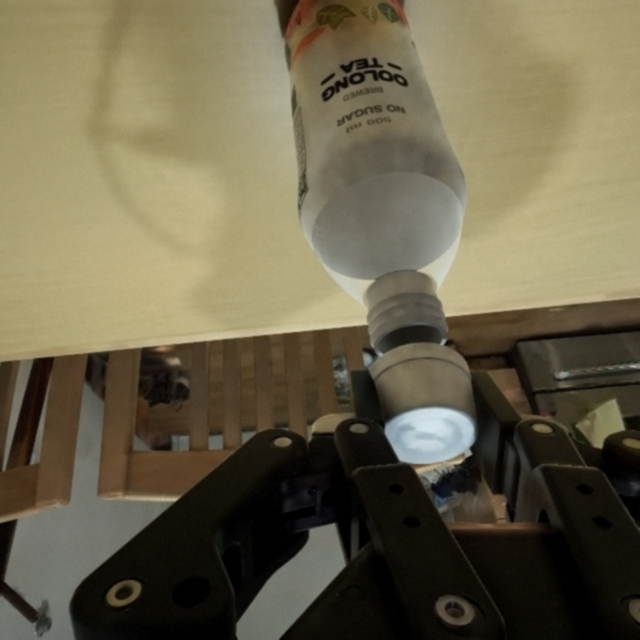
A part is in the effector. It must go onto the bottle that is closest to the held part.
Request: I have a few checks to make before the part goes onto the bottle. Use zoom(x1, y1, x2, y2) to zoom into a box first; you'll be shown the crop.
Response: zoom(340, 290, 560, 510)
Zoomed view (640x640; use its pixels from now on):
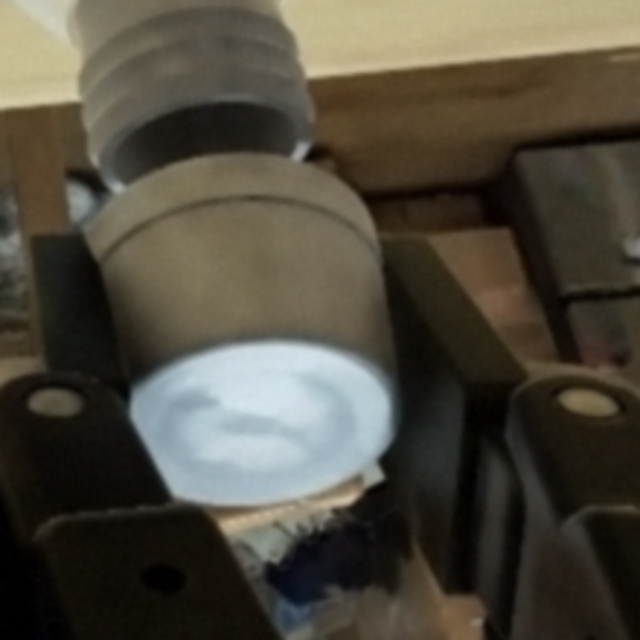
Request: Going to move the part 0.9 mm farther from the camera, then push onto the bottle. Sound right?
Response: No. That move goes the wrong way. Tilt the part's back end 15° farther from the camera, pivoting on its leading end. Move the part 0.9 mm closer to the camera. Then guide it straight on.
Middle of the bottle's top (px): (204,153)
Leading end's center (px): (225,255)
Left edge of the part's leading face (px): (81,279)
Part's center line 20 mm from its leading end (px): (251,402)
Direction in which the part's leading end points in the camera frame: [0.01, -0.66, 0.75]
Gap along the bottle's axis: 12.9 mm
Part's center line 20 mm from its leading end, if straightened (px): (261,426)
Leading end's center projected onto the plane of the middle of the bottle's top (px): (204,157)
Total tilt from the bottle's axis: 15°
